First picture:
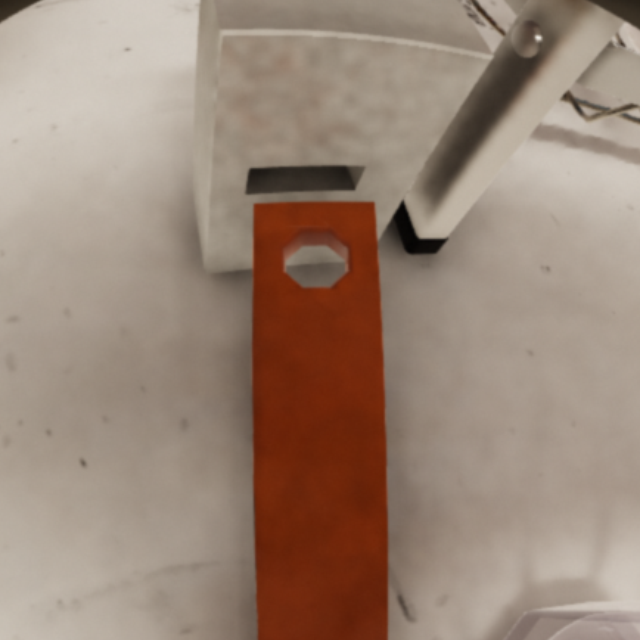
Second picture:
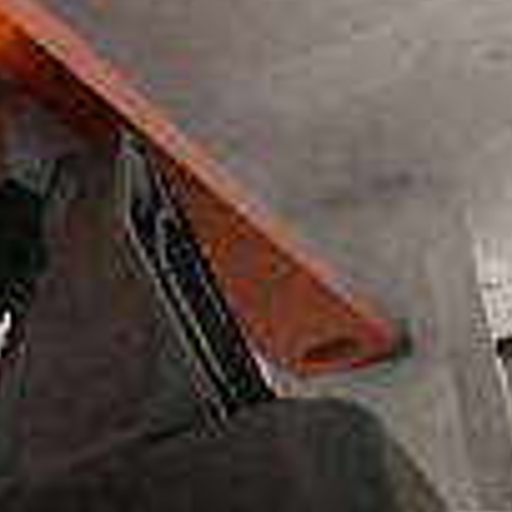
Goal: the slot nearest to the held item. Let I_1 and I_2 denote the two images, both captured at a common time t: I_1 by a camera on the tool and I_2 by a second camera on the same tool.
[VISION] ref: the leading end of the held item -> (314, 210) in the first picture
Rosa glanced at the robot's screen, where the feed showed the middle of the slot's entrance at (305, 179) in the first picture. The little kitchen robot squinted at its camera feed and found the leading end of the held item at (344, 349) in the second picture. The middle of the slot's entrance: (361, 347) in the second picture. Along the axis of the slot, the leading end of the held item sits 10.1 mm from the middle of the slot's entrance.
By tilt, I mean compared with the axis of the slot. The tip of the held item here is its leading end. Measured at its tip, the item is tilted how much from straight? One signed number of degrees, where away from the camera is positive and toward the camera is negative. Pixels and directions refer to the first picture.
-3°
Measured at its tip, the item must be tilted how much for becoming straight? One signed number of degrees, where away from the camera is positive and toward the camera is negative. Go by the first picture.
+3°
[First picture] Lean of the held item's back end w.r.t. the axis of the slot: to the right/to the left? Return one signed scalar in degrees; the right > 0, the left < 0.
-11
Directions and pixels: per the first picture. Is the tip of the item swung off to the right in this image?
Yes.
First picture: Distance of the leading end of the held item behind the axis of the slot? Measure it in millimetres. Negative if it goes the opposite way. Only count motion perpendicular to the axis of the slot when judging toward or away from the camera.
-1.7
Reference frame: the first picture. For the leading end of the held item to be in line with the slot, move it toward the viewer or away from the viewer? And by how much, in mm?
1.7 mm away
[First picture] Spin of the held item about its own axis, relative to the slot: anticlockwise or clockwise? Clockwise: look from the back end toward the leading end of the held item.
Anticlockwise
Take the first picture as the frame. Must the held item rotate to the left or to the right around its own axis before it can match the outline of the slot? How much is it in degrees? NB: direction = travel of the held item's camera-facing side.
12 degrees right
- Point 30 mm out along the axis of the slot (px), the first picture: (334, 296)
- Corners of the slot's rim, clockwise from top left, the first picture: (249, 168), (366, 166), (354, 190), (244, 194)
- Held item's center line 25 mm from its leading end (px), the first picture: (316, 321)
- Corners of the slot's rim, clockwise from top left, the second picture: (311, 339), (406, 317), (414, 356), (317, 376)
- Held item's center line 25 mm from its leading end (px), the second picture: (305, 320)
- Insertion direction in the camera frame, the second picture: [0.63, 0.25, 0.74]
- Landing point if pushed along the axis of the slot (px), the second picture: (363, 353)
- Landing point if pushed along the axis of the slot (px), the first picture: (304, 174)
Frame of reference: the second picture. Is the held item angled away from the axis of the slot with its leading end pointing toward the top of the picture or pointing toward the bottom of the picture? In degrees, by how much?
9 degrees down
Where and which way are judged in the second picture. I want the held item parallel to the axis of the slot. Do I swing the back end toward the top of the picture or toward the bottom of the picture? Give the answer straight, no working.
Down
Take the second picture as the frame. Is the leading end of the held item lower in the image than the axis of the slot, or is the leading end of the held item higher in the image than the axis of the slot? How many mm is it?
1.4 mm lower
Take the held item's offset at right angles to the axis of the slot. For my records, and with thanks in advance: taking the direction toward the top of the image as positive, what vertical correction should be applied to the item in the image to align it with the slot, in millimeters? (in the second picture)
+1.4 mm
